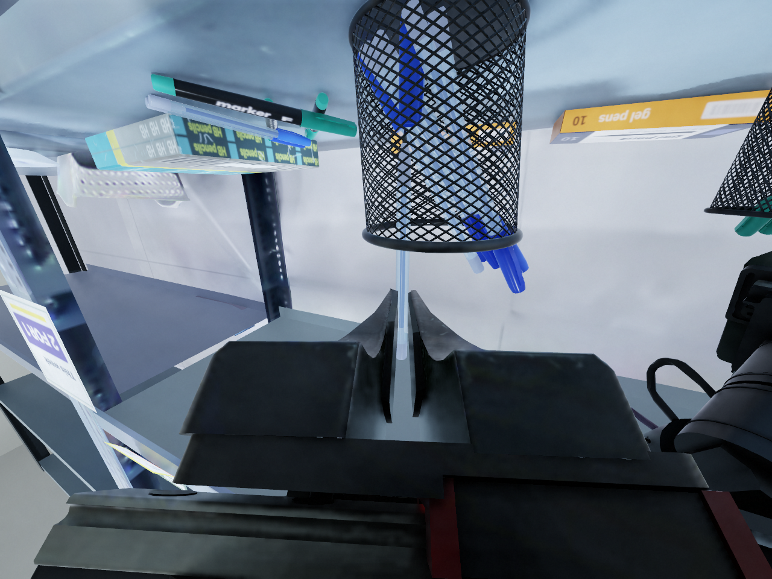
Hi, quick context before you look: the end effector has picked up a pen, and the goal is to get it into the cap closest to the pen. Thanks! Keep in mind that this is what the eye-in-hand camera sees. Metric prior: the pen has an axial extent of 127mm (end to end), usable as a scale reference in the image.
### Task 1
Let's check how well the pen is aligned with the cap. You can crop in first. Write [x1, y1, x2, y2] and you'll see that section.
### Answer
[350, 100, 450, 200]
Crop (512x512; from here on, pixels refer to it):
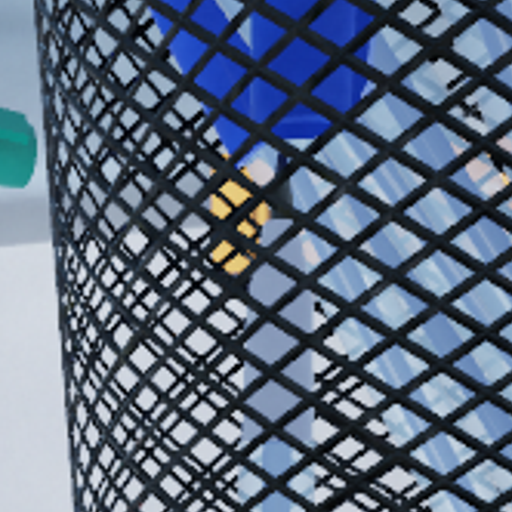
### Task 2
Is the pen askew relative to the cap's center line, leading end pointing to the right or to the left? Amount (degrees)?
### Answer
Right, 1°
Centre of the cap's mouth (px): [303, 129]
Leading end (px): [282, 147]
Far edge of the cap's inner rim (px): [303, 138]
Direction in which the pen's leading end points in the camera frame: [-0.01, -0.93, -0.36]
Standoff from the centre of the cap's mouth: 1 mm
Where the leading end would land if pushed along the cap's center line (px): [282, 129]
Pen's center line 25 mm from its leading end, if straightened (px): [281, 441]
